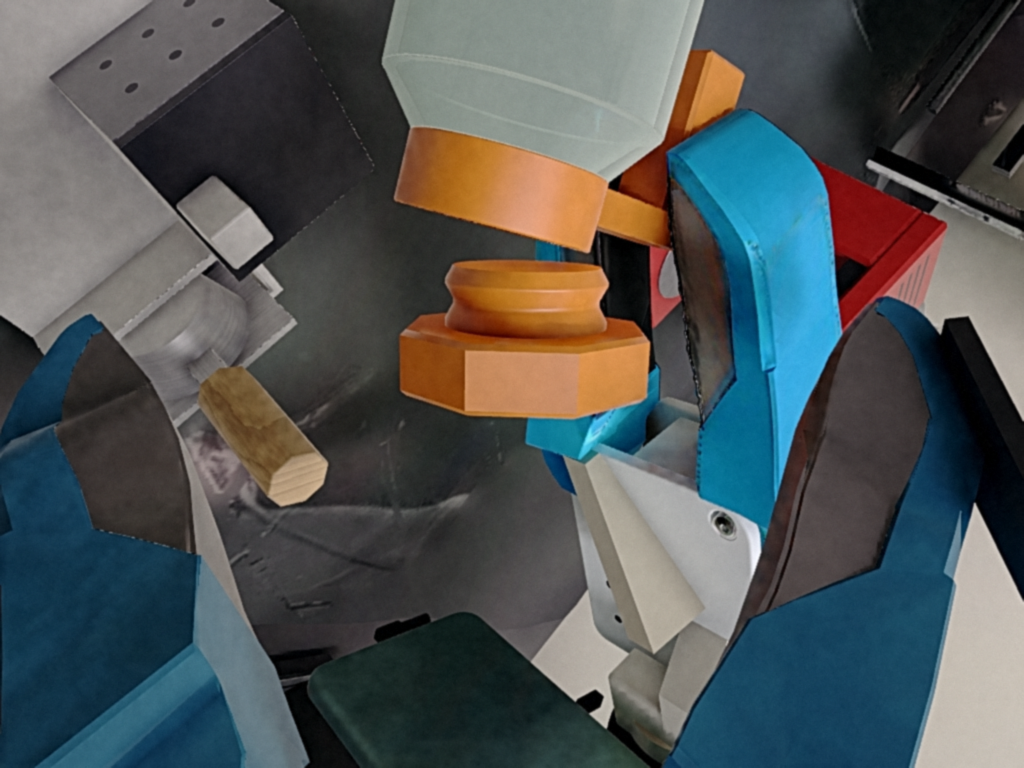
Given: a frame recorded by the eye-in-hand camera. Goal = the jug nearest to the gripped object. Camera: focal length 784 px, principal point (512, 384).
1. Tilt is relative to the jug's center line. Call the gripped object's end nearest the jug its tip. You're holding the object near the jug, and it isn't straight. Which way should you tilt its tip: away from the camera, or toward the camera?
away
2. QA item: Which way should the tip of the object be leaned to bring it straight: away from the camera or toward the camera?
The tip should be leaned 2.5° away from the camera.
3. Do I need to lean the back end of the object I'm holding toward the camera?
Yes.
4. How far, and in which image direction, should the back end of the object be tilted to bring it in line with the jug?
13.6° to the left
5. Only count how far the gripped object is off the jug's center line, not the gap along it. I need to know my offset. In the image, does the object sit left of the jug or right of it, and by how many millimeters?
Right of it, 8 mm
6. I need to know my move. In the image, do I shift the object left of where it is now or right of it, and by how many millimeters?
Left of it, 8 mm
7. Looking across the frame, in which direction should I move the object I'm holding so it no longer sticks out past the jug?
To the left.
